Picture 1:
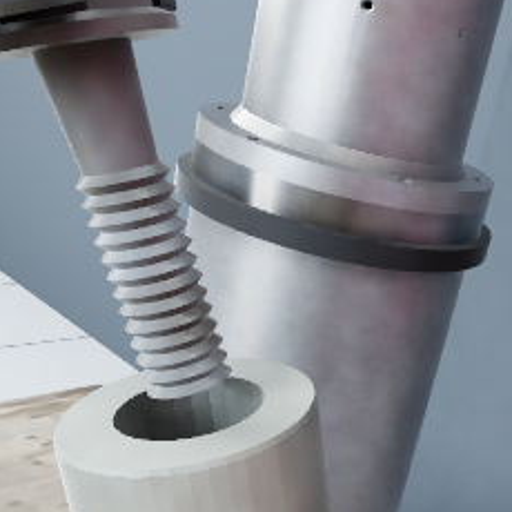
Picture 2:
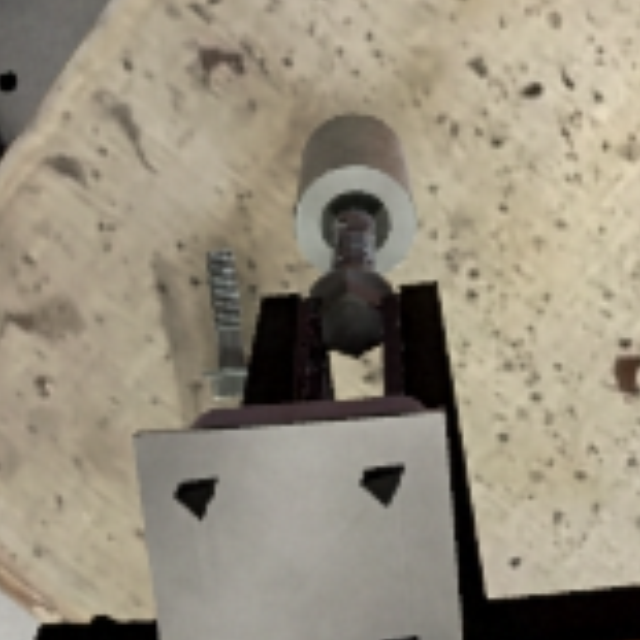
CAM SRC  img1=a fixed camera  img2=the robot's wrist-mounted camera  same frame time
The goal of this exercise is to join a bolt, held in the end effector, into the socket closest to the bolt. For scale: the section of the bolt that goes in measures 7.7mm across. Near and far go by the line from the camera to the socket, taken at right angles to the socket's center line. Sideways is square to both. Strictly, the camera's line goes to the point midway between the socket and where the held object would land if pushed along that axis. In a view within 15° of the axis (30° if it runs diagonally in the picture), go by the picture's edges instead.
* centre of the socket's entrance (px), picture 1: (190,405)
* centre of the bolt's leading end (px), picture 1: (190,380)
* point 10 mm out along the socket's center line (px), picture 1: (172,306)
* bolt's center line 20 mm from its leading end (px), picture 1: (121,168)
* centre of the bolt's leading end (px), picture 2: (354,227)
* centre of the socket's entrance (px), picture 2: (355,224)
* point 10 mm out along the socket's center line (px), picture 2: (355,241)
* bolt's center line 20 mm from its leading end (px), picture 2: (353,278)
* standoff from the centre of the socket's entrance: 2.5 mm
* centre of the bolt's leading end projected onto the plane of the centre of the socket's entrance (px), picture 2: (354,223)
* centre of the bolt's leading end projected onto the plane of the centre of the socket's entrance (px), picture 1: (194,404)
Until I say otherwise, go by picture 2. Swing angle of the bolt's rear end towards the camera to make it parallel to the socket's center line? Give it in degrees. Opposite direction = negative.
+8
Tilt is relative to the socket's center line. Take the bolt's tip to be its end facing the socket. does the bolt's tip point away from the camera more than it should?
no
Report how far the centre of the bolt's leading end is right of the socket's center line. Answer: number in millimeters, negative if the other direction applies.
-0.2
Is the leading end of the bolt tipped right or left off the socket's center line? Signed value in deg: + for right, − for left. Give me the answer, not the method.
+1
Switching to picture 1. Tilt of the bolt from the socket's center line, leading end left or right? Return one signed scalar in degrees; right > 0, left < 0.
+7
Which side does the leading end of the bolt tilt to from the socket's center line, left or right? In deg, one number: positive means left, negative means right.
-7
